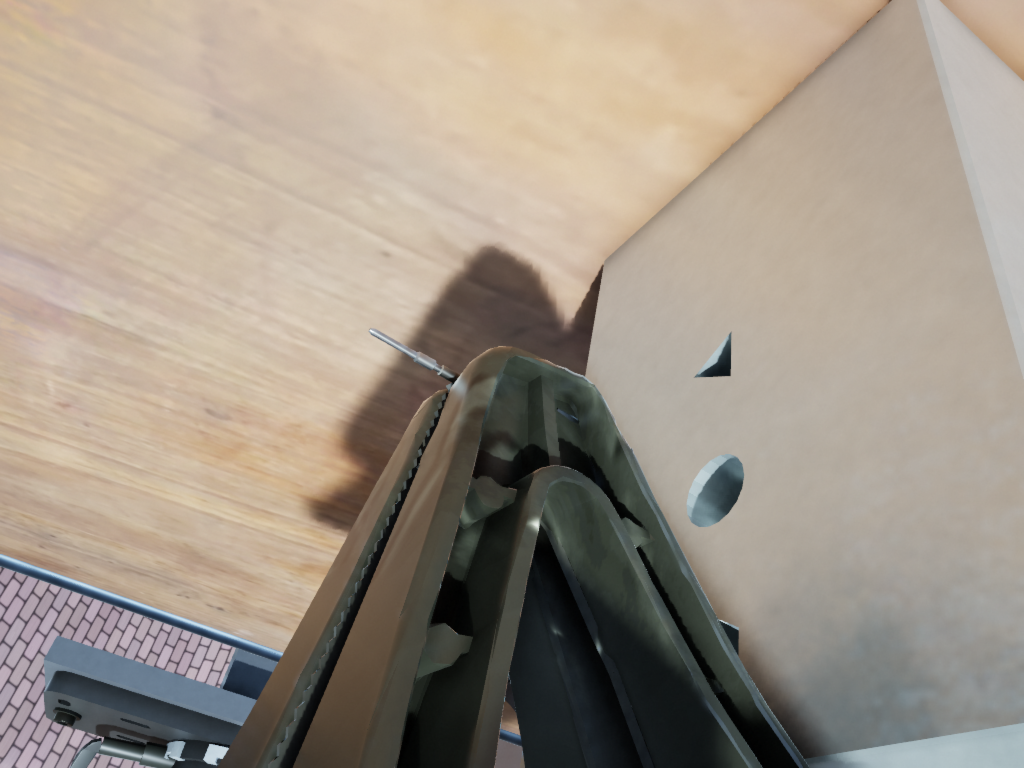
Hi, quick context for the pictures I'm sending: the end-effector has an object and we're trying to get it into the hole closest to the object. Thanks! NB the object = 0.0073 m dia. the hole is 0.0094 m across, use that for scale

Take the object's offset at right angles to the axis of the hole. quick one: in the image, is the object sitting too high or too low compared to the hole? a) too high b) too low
b
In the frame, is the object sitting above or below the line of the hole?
Below
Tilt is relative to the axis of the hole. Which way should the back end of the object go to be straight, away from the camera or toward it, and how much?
Away from the camera, 6 degrees.
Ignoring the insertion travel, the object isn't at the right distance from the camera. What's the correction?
Move it farther from the camera.
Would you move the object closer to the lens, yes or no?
No
